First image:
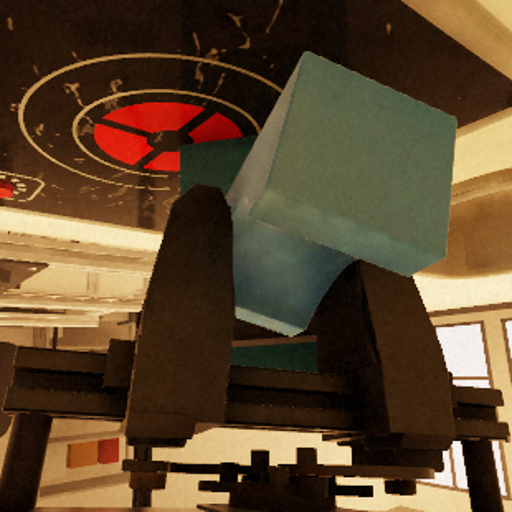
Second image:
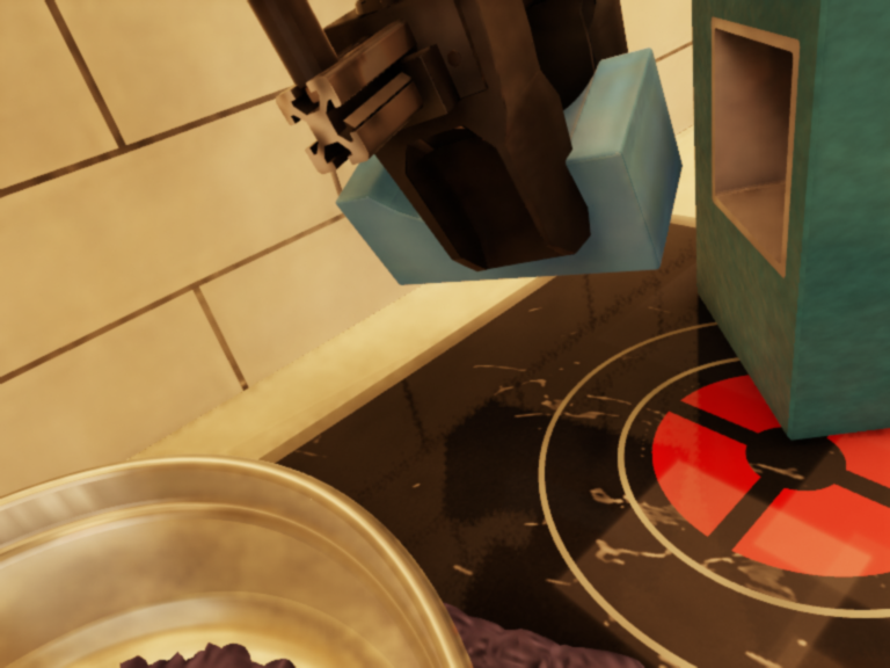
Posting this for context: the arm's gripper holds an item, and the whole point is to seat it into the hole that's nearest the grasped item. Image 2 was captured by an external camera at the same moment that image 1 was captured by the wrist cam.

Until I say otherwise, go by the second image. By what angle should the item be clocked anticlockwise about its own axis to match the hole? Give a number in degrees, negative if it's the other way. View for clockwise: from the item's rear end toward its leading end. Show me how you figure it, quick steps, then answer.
Across its leading end, its midline runs from [637, 94] to [672, 215]
Matched to the hole, that would run from [643, 82] to [668, 229]
So it's rolled about 19° clockwise
Answer: 19

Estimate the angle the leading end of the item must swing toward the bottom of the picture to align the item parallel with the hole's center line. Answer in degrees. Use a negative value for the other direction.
-2

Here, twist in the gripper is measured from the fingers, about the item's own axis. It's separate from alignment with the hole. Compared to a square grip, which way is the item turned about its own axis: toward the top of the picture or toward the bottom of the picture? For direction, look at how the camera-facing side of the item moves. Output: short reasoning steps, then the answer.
Across its leading end, its midline runs from [637, 94] to [672, 215]
Square in the fingers, that would run from [641, 85] to [670, 224]
So it's rolled about 12° toward the bottom of the picture
Answer: down

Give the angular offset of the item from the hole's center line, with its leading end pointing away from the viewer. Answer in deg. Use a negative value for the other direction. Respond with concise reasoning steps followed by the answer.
If it were straight, the item would be seen about 79° from end-on
It's seen about 105° from end-on
Its rear end leans 105 - 79 = 26° away from the viewer, so its leading end points toward the viewer
Answer: -26
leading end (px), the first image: [253, 272]
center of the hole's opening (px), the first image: [261, 282]
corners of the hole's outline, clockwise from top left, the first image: [203, 235], [314, 224], [325, 334], [208, 342]
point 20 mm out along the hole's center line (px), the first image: [251, 270]
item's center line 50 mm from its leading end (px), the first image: [338, 184]
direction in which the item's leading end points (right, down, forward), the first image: [-0.28, 0.35, 0.89]
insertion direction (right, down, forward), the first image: [0.16, 0.24, 0.96]
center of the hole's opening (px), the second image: [745, 139]
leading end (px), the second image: [656, 160]
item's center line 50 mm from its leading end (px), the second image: [432, 196]
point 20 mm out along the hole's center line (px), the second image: [629, 163]
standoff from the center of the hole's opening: 15.3 mm
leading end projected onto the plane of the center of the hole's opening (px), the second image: [746, 141]
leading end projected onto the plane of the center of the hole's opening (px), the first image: [261, 281]

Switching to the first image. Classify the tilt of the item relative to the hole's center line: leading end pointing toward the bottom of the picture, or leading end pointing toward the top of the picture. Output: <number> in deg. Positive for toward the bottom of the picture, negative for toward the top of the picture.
8

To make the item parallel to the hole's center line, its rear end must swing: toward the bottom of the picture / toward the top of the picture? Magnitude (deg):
down, 8 deg

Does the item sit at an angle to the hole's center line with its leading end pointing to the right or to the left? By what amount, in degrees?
left, 25 deg

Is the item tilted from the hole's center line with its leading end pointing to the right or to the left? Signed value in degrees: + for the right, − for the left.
-25
